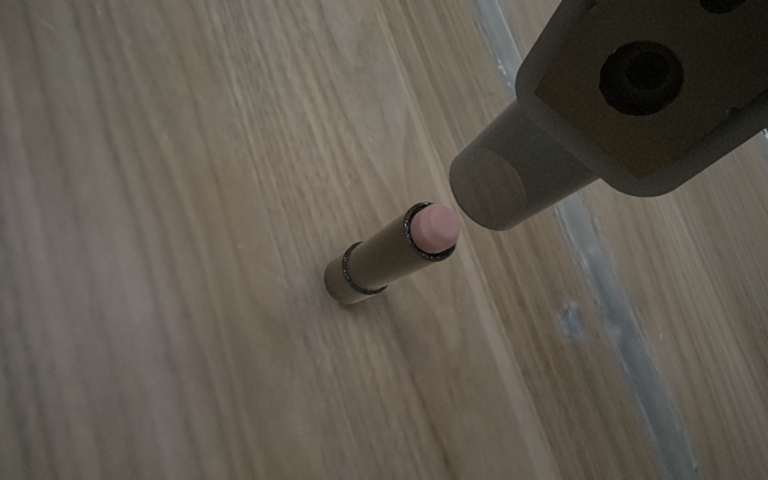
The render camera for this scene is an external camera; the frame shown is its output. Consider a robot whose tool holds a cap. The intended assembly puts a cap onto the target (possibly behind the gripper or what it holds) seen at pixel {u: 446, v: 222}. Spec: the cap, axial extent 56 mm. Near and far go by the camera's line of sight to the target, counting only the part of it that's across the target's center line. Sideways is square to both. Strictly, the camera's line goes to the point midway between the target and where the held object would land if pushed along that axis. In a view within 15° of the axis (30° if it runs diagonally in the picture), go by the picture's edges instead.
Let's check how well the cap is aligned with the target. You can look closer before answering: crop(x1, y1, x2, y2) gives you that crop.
crop(360, 100, 570, 310)
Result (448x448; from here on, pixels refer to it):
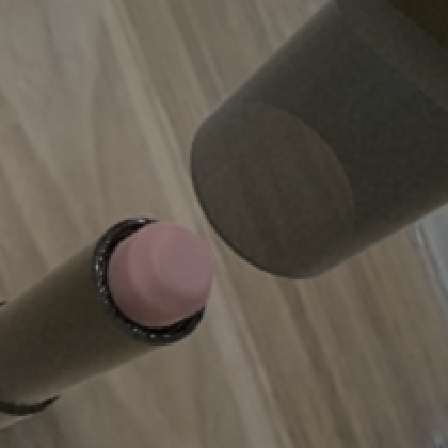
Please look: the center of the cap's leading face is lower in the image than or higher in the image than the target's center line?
Higher
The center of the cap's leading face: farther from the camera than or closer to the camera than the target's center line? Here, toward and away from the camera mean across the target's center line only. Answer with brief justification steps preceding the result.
Leading end at [276, 186], target at [184, 260]
Gap along the axis ≈ 19.4 mm
Pushed straight on, it lands at [165, 253]
Its miss has a component of 12.5 px closer to the camera
Scale that way ≈ 7.04 px/mm
Offset = 12.5 / 7.04 = 1.8 mm
So: Closer
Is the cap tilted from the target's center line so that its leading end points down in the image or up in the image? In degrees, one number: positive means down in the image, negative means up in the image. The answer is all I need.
4
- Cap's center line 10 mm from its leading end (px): [346, 134]
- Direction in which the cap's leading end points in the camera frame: [-0.38, 0.34, 0.86]
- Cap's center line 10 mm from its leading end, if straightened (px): [352, 140]
